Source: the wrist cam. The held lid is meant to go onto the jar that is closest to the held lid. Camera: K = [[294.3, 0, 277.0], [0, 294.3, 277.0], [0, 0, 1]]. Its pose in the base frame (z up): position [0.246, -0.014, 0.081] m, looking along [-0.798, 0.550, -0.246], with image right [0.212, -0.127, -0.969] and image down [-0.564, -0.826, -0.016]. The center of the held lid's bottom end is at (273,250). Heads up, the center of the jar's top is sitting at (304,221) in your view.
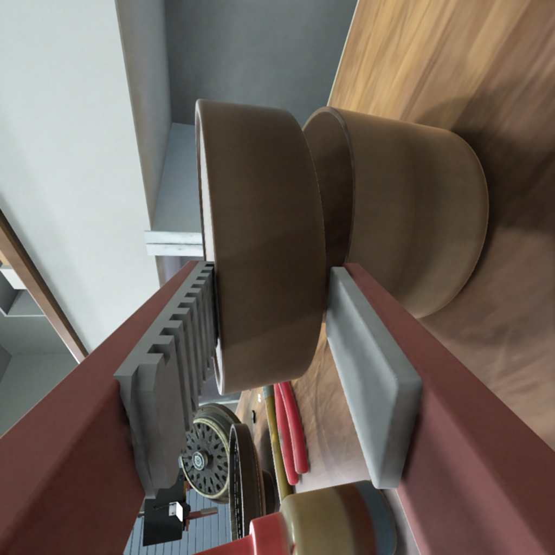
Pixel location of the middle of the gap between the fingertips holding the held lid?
(273,299)

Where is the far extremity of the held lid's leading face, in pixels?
(250,244)

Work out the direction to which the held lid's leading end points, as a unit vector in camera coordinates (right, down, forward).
[0.96, -0.08, 0.26]

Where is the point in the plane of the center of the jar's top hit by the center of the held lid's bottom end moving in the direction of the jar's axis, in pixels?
(321,252)

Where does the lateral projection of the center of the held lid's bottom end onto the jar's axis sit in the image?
(263,218)

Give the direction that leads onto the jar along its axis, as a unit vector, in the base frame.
[0.00, 0.00, -1.00]

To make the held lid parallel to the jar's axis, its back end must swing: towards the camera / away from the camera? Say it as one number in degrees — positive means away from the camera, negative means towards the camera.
2

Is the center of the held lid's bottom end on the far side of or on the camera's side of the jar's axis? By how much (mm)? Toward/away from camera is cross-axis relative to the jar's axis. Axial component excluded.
camera's side, 23 mm

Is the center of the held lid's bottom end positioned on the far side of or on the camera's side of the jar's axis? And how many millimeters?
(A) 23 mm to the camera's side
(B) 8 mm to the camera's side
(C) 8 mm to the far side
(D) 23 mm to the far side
A

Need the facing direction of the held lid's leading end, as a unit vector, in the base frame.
[0.04, 0.09, -1.00]

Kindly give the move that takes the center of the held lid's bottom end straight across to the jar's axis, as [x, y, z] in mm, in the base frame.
[-7.8, 25.3, 0.0]

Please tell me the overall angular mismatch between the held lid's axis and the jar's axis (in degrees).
6°
